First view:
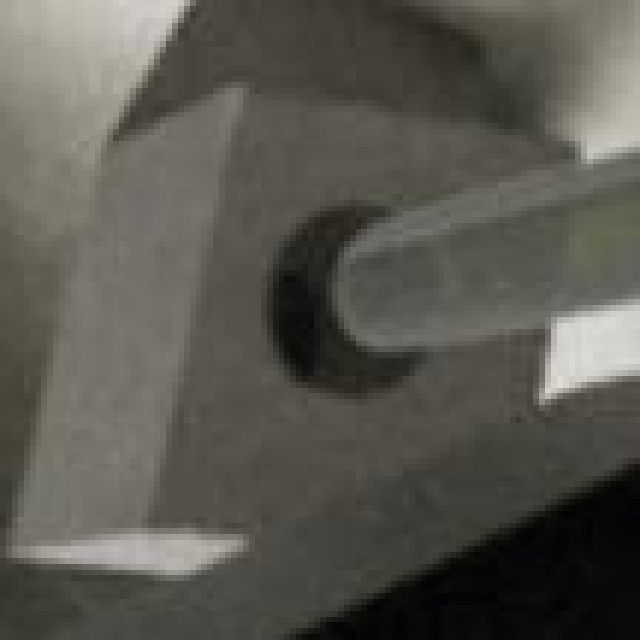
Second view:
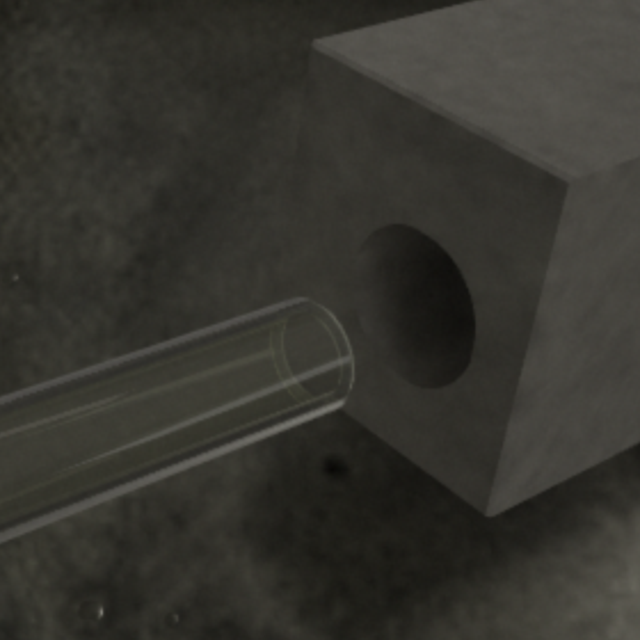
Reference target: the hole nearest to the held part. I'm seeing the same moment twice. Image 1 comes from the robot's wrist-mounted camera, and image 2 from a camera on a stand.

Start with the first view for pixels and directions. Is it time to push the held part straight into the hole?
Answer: Yes. It's lined up and straight, so slide it straight in.
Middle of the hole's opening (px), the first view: [356, 299]
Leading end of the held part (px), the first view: [393, 286]
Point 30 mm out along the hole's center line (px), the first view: [488, 259]
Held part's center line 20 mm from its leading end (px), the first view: [484, 263]
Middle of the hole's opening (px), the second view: [411, 307]
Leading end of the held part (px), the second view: [315, 353]
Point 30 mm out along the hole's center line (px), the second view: [155, 405]
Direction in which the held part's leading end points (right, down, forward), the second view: [0.80, -0.26, 0.54]
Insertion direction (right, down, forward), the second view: [0.80, -0.28, 0.53]
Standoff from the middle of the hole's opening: 13.7 mm
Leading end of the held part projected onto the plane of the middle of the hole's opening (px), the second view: [425, 310]
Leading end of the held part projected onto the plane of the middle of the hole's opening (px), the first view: [335, 303]

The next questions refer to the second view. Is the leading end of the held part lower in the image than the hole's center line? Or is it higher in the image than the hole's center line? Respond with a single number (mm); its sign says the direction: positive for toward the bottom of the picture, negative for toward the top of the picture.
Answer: 0.8

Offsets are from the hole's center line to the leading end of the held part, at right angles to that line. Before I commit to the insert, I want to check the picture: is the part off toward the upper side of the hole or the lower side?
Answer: It's off toward the lower side in the picture.
